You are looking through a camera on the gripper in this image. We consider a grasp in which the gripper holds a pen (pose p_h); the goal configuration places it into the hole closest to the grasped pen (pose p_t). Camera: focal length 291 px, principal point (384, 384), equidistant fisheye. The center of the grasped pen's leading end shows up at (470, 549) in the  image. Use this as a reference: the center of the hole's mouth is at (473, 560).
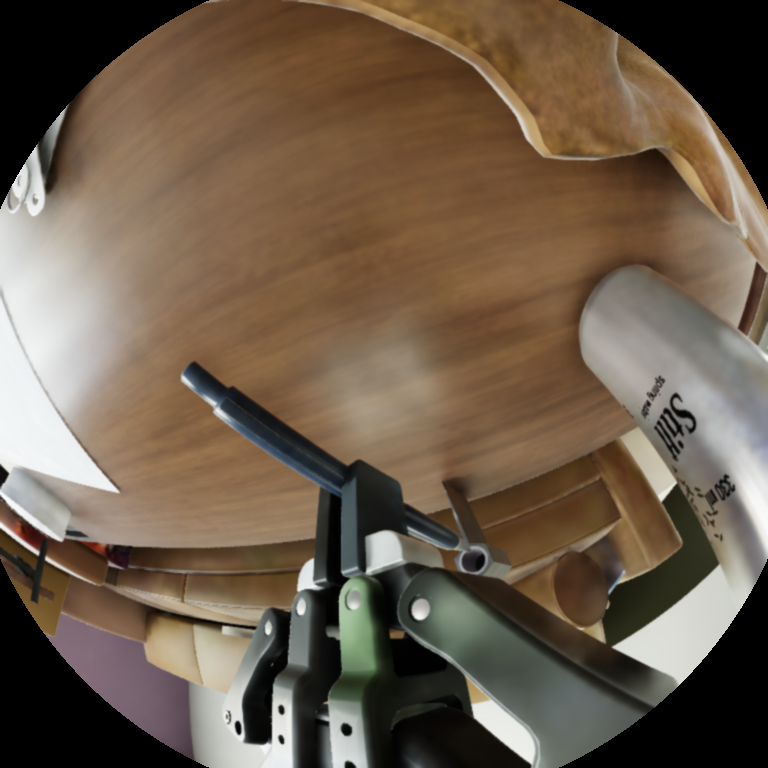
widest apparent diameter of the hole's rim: 25 px
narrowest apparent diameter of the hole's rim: 23 px
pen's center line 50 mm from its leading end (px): (404, 517)
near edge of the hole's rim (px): (484, 563)
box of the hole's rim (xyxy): [461, 548, 485, 572]
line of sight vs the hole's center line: 21.5°
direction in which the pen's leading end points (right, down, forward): [0.69, 0.61, 0.40]
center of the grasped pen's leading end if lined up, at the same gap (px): (469, 559)
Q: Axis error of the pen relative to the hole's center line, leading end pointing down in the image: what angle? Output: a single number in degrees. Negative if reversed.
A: 3.7
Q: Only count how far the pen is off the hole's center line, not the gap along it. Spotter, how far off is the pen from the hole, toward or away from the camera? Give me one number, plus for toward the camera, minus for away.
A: -1.3 mm
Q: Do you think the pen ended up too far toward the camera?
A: No
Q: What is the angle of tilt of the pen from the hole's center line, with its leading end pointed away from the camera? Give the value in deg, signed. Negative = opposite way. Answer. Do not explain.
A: -10.8
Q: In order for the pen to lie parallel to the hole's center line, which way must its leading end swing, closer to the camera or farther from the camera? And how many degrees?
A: farther, 10.8°
